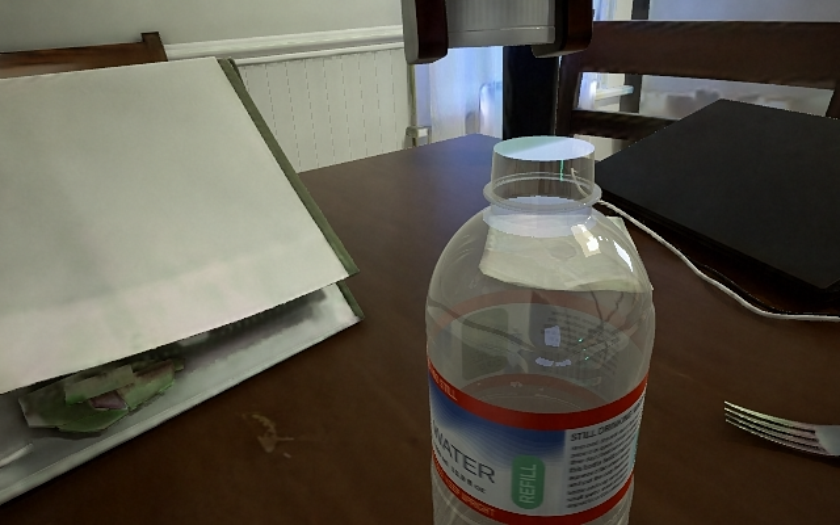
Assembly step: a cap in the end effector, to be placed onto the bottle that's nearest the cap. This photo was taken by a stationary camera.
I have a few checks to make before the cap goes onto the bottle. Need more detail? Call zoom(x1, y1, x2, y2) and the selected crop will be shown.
zoom(350, 0, 670, 320)
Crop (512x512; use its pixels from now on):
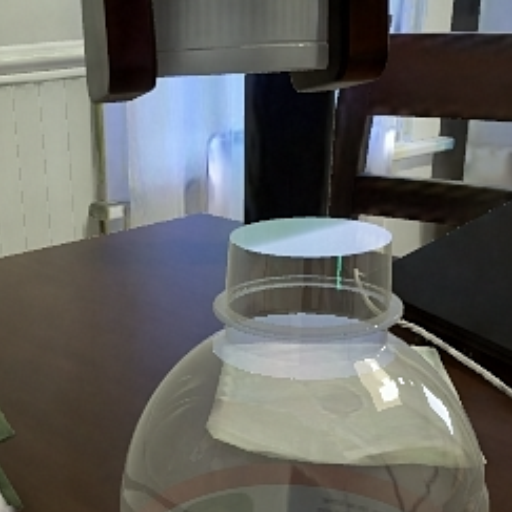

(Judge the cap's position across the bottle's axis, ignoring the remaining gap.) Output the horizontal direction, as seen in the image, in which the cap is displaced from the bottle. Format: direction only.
left

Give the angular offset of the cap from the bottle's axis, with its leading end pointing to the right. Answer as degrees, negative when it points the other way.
1

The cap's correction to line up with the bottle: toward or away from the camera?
Toward

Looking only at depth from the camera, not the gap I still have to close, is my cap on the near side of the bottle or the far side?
It's on the far side.

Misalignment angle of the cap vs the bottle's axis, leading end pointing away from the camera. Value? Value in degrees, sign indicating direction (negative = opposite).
-4

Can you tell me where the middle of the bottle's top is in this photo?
[309, 235]

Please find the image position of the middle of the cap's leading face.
[228, 73]

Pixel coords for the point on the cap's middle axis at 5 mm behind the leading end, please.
[228, 36]

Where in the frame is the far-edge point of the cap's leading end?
[232, 72]

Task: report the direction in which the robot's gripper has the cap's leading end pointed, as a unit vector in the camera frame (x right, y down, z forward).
[0.05, 0.93, 0.36]

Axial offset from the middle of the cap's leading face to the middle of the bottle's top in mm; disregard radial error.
24 mm

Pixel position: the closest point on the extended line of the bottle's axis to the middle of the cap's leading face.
[317, 71]

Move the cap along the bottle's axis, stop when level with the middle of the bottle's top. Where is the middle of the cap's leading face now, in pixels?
[227, 231]

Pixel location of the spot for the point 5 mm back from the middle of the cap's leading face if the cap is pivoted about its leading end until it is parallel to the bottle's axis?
[228, 36]
